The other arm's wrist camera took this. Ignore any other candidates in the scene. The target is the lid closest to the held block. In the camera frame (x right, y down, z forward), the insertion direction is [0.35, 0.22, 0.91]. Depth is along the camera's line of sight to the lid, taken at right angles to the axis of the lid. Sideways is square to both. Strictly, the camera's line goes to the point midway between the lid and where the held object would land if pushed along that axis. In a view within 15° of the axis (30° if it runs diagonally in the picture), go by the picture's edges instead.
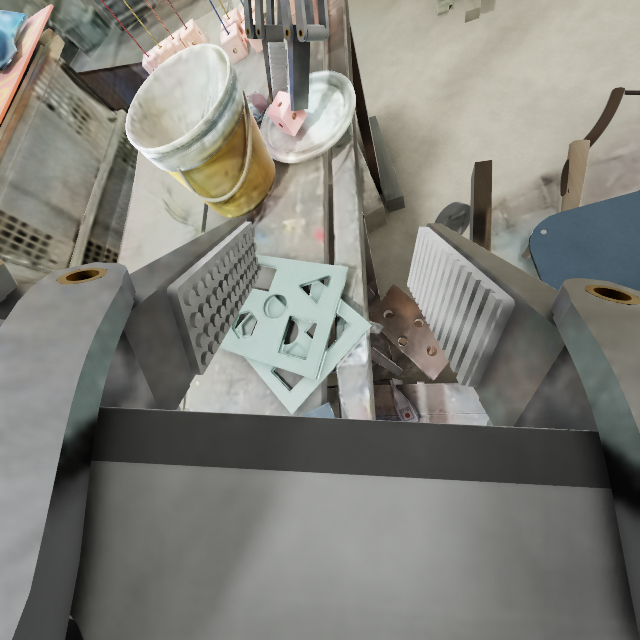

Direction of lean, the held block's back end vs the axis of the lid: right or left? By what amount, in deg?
left, 8.9°
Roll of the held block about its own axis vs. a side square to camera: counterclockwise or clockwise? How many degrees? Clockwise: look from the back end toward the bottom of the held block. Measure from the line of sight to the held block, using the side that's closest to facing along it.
counterclockwise, 21.3°
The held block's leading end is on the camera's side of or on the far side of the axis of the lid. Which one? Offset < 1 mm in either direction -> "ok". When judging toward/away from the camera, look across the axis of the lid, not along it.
camera's side
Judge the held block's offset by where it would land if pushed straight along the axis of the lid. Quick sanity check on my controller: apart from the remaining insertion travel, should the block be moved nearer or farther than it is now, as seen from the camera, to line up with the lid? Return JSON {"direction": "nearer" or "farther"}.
{"direction": "farther"}
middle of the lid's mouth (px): [304, 113]
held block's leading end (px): [294, 123]
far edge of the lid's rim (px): [291, 87]
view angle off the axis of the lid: 54.9°
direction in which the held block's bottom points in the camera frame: [0.49, 0.16, 0.86]
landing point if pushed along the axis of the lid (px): [295, 127]
